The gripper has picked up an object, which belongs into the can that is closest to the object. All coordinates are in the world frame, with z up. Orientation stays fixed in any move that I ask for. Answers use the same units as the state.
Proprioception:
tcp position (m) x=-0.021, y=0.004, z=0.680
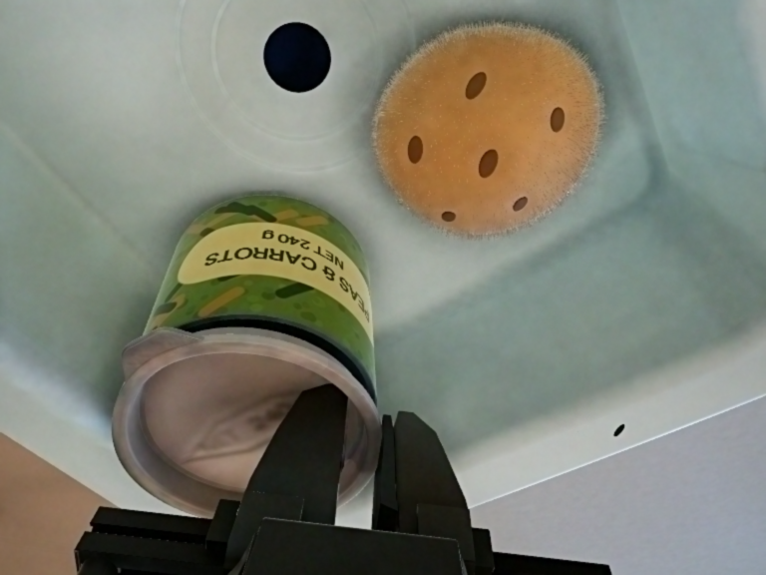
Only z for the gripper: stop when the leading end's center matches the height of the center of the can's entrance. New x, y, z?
x=-0.021, y=0.004, z=0.678
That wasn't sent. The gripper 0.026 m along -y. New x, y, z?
x=-0.021, y=-0.022, z=0.680
